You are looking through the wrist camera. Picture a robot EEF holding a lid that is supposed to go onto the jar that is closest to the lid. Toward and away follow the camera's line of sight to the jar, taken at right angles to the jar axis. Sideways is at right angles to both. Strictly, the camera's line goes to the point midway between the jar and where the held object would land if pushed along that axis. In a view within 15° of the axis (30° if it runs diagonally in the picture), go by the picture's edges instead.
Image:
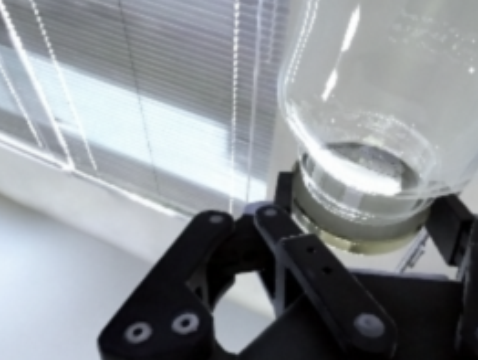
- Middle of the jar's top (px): [361, 175]
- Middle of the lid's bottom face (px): [359, 184]
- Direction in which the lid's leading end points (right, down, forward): [0.07, -0.70, -0.71]
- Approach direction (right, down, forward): [0.12, -0.68, -0.73]
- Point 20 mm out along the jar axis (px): [350, 202]
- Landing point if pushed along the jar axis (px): [363, 175]
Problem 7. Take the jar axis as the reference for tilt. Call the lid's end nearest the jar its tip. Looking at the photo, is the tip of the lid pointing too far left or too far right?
It's pointing too far left.
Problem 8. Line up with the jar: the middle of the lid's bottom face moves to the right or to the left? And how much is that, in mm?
Left, 0.7 mm
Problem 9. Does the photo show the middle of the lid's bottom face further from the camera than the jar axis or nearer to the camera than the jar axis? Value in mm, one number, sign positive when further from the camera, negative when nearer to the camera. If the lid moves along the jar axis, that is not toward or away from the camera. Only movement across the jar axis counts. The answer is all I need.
-0.1
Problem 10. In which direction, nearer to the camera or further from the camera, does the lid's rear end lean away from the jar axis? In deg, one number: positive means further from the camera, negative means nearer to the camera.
0
